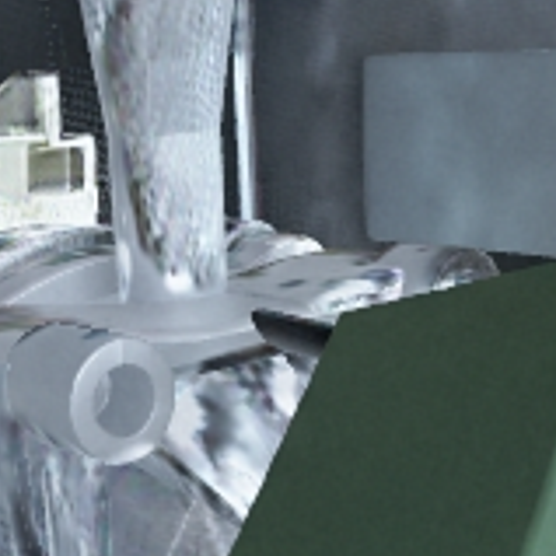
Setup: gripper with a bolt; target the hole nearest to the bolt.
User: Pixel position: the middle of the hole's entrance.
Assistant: [125, 401]

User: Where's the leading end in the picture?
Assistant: [268, 329]

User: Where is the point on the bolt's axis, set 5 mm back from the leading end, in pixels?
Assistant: [300, 337]

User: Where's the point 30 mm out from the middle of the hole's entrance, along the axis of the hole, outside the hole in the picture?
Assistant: [359, 461]

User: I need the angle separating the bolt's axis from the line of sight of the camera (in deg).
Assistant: 34°

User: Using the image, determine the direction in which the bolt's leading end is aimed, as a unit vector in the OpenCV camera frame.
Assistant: [-0.55, -0.11, 0.83]

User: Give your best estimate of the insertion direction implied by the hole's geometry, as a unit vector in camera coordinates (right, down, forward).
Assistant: [-0.65, -0.09, 0.76]

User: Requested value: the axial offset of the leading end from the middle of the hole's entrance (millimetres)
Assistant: 8.6 mm

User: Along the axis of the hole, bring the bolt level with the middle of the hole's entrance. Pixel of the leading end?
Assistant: [208, 318]

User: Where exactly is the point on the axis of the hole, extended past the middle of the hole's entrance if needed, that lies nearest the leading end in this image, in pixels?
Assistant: [184, 416]

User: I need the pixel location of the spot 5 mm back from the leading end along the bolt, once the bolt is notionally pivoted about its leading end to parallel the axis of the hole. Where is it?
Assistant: [306, 336]

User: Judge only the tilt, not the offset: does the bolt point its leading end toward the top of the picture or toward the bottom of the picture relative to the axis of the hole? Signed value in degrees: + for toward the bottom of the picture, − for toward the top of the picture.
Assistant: -2

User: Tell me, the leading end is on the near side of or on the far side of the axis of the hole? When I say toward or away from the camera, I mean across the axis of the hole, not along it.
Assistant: Far side

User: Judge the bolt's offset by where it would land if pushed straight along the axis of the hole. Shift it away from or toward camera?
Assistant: Toward

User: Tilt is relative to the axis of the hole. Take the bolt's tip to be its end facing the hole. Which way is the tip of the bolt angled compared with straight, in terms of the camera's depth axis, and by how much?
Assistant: Away from the camera, 7°

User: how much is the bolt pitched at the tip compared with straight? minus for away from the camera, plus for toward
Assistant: -7°
